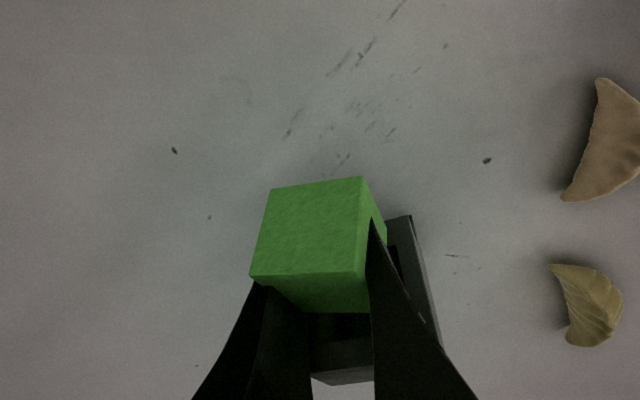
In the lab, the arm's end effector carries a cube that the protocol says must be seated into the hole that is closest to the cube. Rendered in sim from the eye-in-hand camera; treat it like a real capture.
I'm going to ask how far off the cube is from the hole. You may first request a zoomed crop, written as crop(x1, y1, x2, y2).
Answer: crop(240, 190, 430, 380)
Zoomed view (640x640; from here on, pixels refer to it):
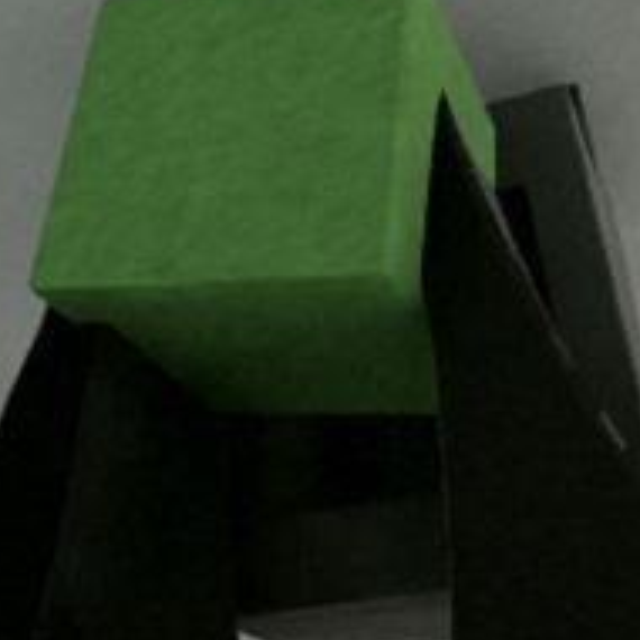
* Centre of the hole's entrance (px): [403, 343]
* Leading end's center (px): [345, 268]
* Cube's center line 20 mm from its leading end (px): [280, 185]
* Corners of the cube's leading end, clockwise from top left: [229, 152], [497, 129], [492, 415], [185, 414]
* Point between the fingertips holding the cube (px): [291, 128]
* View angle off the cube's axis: 31°
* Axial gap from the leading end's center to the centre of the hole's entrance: 11.1 mm
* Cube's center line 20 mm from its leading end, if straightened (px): [281, 188]
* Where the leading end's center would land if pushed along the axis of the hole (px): [374, 305]
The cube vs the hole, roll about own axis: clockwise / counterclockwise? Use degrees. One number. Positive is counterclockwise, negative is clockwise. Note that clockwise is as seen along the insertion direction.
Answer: -10
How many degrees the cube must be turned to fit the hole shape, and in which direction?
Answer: 10° counterclockwise
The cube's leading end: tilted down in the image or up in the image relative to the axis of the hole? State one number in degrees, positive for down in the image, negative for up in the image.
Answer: 1
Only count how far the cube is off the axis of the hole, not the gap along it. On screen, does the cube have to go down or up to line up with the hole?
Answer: Down
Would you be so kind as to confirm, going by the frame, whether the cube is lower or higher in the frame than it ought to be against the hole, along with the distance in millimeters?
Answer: Higher, 5.1 mm
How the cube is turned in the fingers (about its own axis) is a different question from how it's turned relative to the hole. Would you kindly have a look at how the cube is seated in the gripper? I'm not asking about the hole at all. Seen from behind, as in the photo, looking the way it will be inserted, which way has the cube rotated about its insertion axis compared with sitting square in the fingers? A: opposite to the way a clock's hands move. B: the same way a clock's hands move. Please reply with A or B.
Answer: B
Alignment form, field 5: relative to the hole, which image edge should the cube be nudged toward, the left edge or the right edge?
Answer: Right edge
